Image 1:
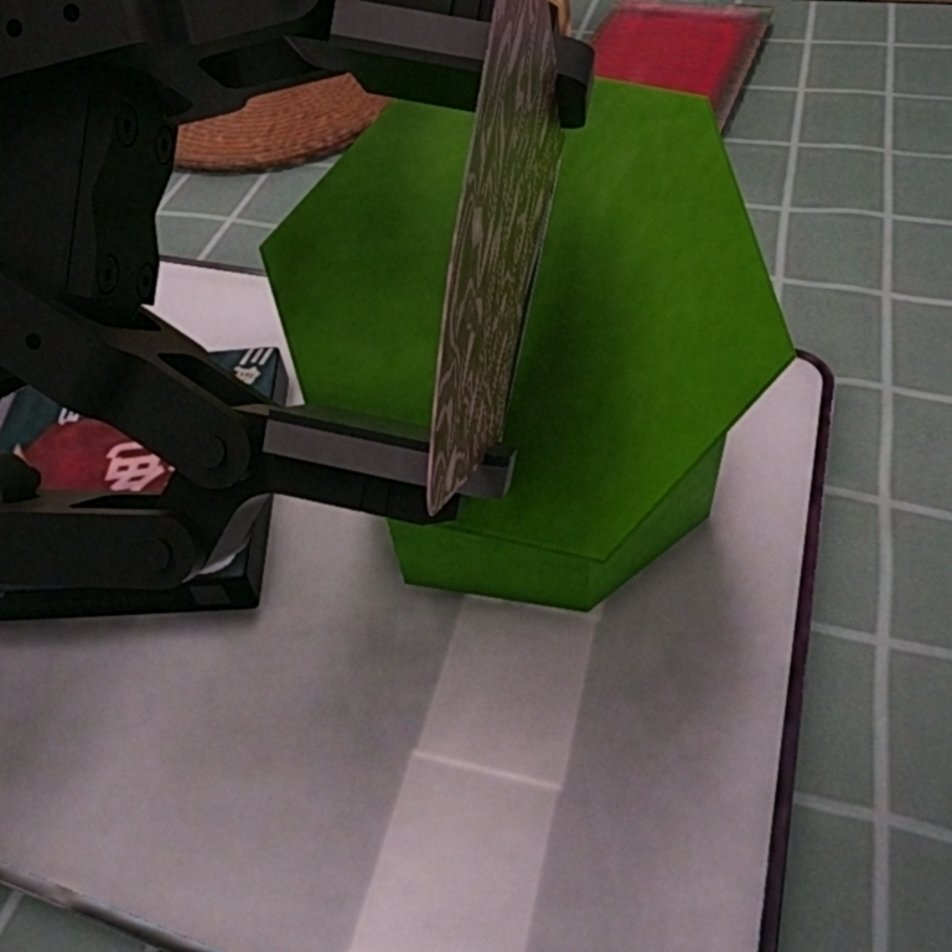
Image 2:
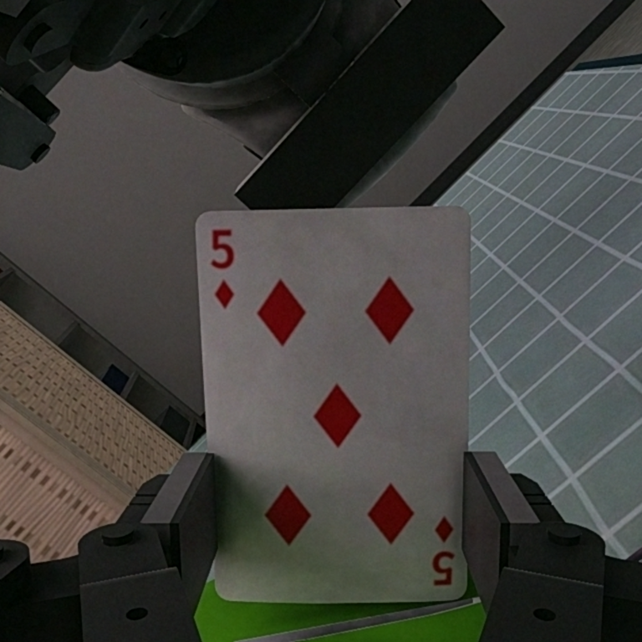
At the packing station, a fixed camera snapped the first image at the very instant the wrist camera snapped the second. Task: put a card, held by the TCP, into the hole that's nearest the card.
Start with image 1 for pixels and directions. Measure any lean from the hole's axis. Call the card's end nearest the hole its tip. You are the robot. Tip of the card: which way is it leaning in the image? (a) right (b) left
a
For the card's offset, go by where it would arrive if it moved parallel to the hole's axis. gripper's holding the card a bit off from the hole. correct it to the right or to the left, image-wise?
to the left
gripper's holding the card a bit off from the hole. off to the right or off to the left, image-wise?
to the right
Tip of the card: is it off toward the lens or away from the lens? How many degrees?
Away from the lens, 10°
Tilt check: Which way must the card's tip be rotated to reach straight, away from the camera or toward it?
The tip must be rotated 10° toward the camera.
